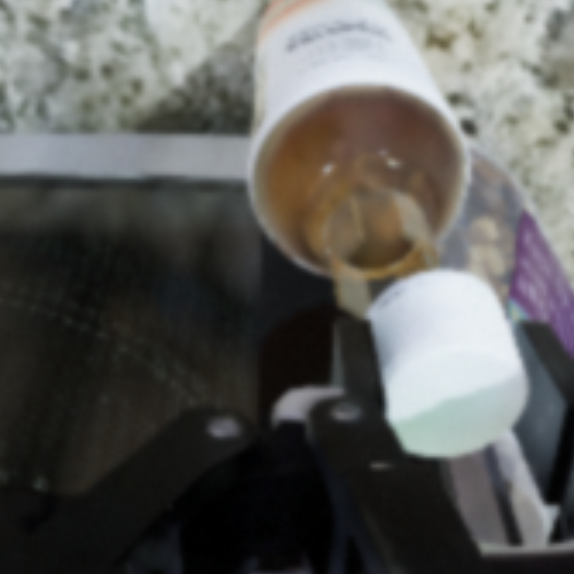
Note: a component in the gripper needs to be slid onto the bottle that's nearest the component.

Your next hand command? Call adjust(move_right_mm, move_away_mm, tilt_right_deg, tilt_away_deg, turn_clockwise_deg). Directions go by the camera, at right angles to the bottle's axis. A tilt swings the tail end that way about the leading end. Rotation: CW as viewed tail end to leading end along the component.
adjust(-6.8, -4.7, 4, -4, 0)
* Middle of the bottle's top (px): [387, 279]
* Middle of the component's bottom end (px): [433, 328]
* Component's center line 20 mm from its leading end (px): [444, 393]
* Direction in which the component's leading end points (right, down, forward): [0.04, -0.56, 0.83]
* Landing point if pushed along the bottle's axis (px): [420, 288]
